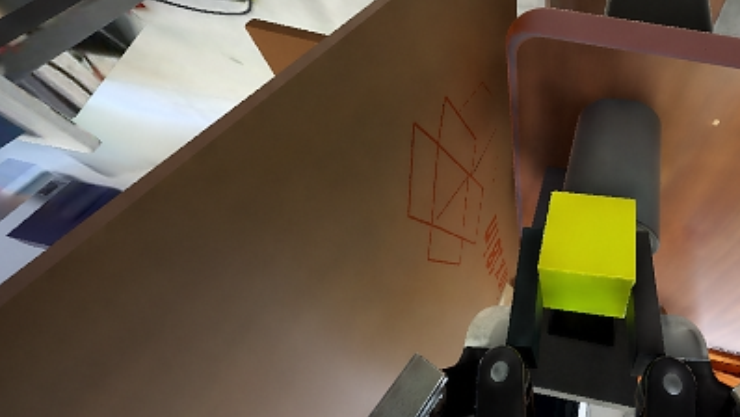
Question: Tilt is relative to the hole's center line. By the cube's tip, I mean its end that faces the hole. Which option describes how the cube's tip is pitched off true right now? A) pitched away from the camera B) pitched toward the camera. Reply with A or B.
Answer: B

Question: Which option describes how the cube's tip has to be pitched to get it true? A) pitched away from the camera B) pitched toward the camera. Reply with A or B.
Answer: A

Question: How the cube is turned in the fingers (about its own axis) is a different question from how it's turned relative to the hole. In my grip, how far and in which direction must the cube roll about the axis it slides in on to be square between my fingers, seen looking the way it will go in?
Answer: 4.7° counterclockwise

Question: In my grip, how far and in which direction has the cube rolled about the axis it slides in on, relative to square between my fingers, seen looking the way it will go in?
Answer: 4.7° clockwise

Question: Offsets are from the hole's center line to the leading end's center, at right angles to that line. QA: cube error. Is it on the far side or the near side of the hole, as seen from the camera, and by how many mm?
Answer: Near side, 2.8 mm

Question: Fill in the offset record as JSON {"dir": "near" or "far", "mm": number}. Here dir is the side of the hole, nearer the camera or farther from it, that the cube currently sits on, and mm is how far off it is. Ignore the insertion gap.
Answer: {"dir": "near", "mm": 2.8}

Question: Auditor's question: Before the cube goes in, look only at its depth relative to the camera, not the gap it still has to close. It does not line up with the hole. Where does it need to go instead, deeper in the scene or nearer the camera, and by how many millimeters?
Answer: Deeper in the scene, 2.8 mm
